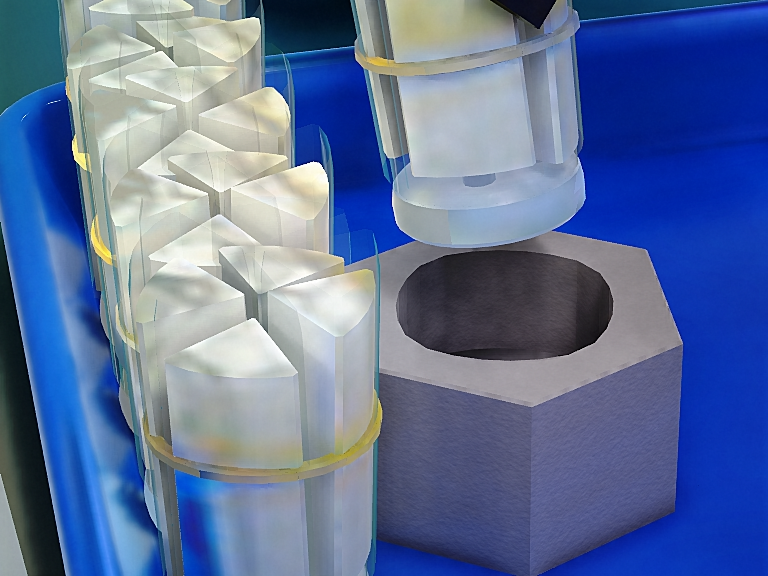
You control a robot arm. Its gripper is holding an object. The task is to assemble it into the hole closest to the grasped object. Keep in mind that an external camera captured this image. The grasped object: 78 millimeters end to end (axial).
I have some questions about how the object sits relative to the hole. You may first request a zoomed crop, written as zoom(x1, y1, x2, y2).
zoom(270, 0, 740, 470)
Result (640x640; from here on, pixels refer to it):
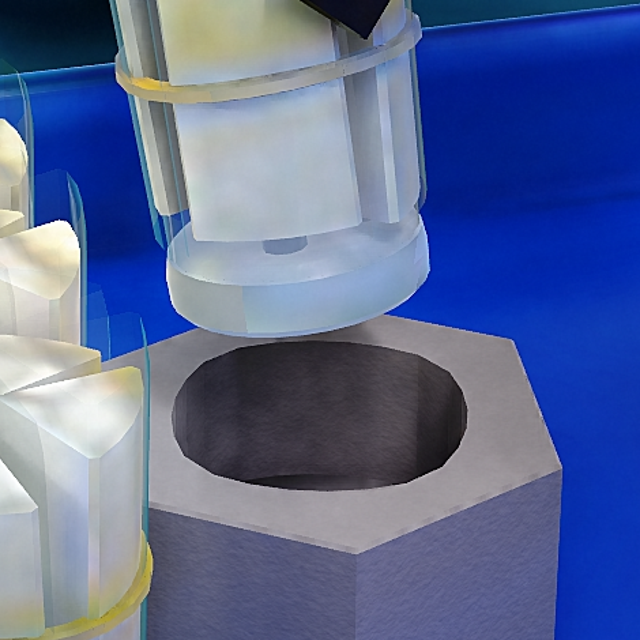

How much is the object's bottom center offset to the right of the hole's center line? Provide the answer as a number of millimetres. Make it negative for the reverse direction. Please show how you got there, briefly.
Bottom at [301, 289], hole at [319, 413]
Gap along the axis ≈ 18.2 mm
Pushed straight in, it lands at [301, 402]
Its miss has a component of 18.4 px to the left
Scale that way ≈ 7.04 px/mm
Offset = 18.4 / 7.04 = 2.6 mm
Answer: -2.6

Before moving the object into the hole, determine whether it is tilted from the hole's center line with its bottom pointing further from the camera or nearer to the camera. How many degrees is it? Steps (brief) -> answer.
If it were straight, the object would be seen about 62° from end-on
It's seen about 69° from end-on
Its tail end leans 69 - 62 = 7° further from the camera, so its bottom points nearer to the camera
Answer: 7° nearer

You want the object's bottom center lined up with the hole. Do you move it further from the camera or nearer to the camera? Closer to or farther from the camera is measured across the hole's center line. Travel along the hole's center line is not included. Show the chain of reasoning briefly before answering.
Bottom at [301, 289], hole at [319, 413]
Gap along the axis ≈ 18.2 mm
Pushed straight in, it lands at [301, 402]
Its miss has a component of 10.9 px further from the camera
Scale that way ≈ 3.56 px/mm
Offset = 10.9 / 3.56 = 3.1 mm
Answer: nearer

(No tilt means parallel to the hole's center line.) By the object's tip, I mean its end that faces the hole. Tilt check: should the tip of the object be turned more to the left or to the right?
left

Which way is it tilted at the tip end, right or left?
right
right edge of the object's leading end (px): [431, 274]
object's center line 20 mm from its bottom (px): [282, 155]
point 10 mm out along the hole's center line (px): [319, 351]
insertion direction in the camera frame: [0.02, 0.86, 0.50]
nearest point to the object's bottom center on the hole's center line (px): [320, 300]
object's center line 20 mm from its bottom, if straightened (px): [301, 161]
